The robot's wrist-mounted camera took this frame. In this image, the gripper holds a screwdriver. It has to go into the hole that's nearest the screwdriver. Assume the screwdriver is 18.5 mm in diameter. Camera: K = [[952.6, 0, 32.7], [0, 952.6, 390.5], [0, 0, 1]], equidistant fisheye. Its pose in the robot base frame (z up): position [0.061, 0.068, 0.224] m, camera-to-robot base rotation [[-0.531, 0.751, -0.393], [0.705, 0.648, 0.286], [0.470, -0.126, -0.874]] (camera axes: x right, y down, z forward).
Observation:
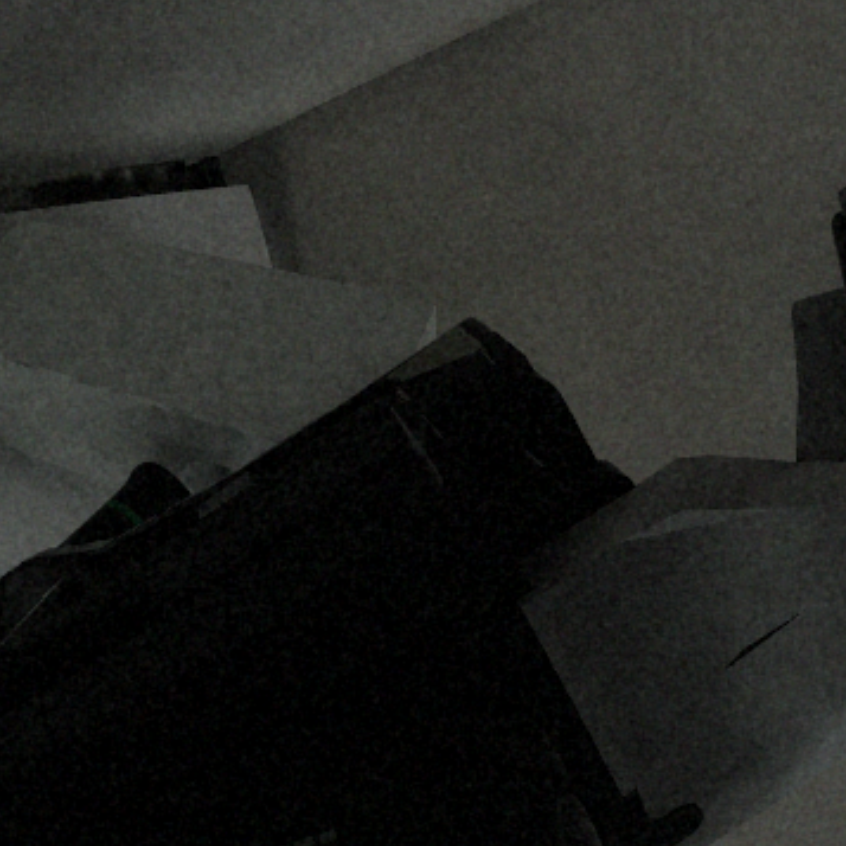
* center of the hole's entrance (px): (228, 493)
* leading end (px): (172, 489)
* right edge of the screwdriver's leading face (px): (202, 518)
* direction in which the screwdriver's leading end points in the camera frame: [0.72, -0.62, 0.31]
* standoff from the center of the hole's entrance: 0.56 cm
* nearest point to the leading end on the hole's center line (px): (216, 513)
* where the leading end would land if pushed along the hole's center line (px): (184, 469)
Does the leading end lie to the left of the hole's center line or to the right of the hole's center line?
left
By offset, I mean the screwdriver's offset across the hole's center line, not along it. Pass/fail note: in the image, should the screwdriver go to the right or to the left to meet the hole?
To the right
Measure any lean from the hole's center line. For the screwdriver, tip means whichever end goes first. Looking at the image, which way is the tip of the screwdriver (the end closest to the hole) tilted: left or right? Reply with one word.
right
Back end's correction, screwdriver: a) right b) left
a
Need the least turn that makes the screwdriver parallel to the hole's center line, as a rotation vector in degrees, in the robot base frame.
[0, -8, 11]
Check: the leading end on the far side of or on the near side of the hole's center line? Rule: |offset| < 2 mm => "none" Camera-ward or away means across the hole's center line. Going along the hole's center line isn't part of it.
none
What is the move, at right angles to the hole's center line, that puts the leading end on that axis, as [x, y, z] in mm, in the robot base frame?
[0.0, 9.0, 6.4]
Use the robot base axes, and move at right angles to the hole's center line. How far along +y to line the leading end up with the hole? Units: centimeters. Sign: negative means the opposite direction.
0.90
